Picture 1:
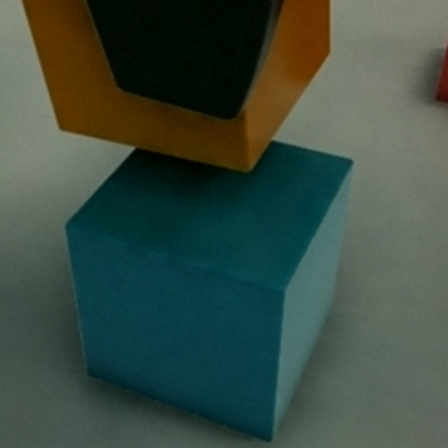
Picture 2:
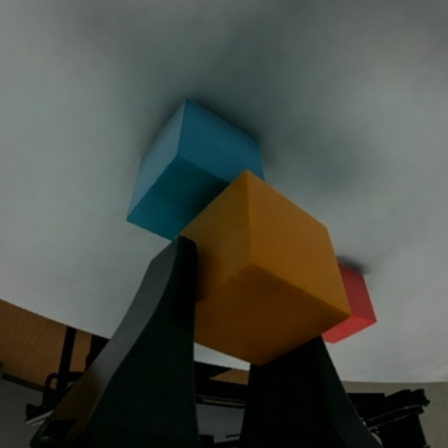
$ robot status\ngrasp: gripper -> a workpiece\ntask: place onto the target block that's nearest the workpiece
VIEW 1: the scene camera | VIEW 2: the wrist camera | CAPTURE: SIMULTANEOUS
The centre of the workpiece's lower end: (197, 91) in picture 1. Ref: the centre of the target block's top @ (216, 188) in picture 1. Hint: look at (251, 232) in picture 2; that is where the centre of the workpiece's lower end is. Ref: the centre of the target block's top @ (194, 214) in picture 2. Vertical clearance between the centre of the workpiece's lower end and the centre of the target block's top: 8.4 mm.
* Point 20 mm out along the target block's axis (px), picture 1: (217, 90)
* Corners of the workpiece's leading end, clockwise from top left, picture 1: (157, 28), (331, 53), (250, 174), (56, 132)
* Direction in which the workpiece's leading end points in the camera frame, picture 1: [0.13, 0.73, 0.67]
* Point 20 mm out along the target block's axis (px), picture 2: (192, 257)
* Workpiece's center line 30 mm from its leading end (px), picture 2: (254, 299)
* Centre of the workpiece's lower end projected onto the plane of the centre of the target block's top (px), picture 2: (249, 215)
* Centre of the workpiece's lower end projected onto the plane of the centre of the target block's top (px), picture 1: (197, 128)
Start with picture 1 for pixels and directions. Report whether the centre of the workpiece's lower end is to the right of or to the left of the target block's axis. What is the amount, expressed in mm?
Left, 4 mm
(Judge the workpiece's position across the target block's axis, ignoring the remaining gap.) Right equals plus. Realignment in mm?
4 mm
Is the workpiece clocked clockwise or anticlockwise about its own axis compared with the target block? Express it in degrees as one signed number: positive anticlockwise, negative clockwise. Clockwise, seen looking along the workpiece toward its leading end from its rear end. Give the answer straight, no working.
-3
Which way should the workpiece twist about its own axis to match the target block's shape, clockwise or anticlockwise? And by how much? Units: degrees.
Anticlockwise, 3 deg
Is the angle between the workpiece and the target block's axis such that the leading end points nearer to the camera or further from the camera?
Further
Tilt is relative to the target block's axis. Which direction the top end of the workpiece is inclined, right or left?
It is inclined to the left.
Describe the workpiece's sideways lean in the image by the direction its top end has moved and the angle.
Left, 6°
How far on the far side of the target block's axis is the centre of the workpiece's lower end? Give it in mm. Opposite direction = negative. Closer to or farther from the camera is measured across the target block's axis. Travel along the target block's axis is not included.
20
